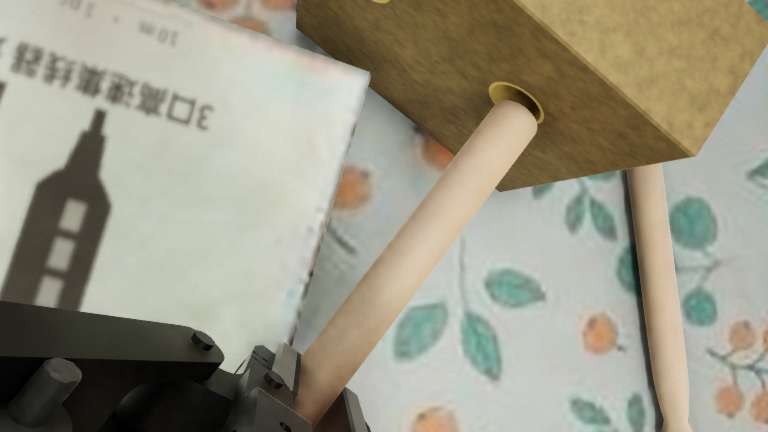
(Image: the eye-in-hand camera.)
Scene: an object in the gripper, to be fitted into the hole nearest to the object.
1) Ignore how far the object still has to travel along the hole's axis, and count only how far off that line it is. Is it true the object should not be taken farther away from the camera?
No

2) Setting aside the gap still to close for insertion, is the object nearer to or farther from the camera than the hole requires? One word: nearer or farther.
nearer

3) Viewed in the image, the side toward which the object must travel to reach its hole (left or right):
Left

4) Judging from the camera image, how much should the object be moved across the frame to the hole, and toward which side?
2.9 mm toward the left

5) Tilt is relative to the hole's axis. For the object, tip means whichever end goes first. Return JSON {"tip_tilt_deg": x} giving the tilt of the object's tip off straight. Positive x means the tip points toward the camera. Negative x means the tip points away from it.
{"tip_tilt_deg": 2}

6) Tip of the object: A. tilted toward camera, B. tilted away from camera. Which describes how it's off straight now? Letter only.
A

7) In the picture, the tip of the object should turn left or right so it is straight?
left

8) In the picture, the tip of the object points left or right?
right
